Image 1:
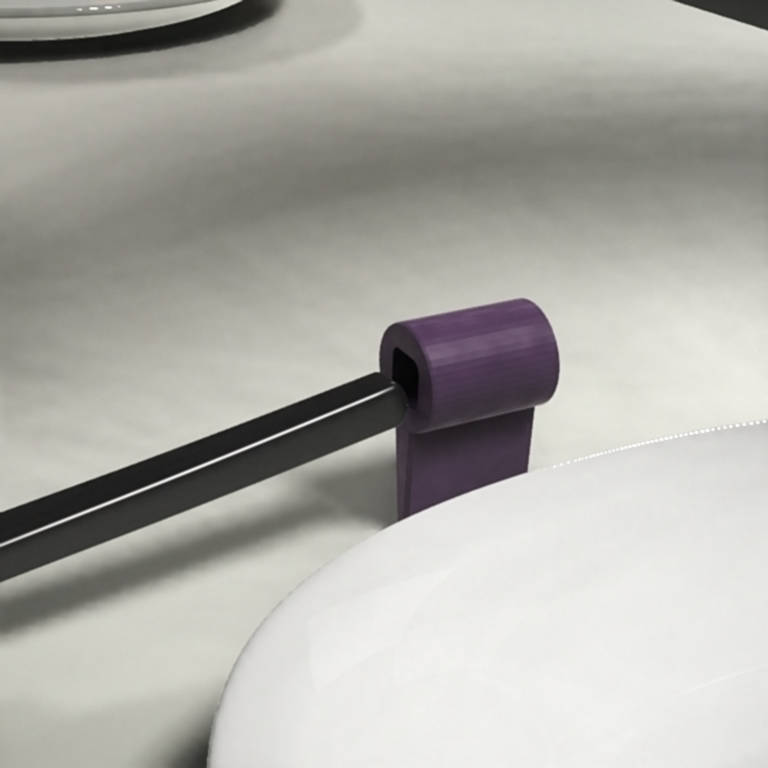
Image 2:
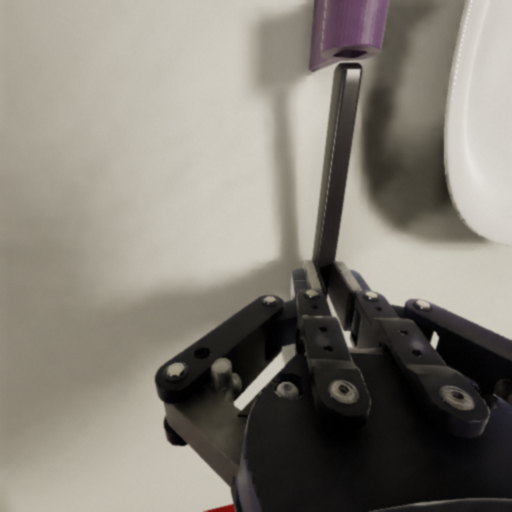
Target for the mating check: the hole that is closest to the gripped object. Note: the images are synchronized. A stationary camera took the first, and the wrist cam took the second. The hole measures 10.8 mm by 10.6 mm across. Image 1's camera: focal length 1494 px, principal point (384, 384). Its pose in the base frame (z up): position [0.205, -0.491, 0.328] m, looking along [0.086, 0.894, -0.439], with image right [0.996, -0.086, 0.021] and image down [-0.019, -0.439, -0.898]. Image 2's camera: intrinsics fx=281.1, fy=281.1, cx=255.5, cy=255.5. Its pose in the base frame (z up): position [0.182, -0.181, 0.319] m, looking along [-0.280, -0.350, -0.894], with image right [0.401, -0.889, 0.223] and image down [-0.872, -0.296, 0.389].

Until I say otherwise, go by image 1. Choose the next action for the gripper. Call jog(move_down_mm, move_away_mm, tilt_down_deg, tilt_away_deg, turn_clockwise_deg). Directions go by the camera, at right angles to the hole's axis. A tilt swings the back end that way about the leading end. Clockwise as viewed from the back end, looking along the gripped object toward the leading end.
jog(-2.8, 0.1, -8, -1, 2)

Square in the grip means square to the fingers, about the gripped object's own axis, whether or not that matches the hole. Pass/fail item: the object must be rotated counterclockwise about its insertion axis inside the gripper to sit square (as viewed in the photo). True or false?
True
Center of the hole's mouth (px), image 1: (405, 378)
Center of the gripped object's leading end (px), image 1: (398, 394)
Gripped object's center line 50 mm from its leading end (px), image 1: (166, 484)
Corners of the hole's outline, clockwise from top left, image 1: (393, 343), (419, 364), (417, 413), (391, 392)
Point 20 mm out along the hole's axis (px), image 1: (313, 398)
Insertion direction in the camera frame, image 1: [0.88, -0.19, 0.43]
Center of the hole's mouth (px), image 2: (349, 54)
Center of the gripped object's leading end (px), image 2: (349, 62)
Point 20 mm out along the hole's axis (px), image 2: (342, 111)
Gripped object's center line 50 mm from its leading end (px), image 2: (332, 185)
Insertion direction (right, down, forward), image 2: [0.02, -0.92, -0.39]
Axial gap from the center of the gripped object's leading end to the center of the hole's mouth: 2 mm
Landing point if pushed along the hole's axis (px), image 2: (350, 55)
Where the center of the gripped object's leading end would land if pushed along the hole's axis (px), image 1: (408, 392)

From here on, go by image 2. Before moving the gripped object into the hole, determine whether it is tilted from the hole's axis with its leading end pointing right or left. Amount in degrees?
Right, 1°
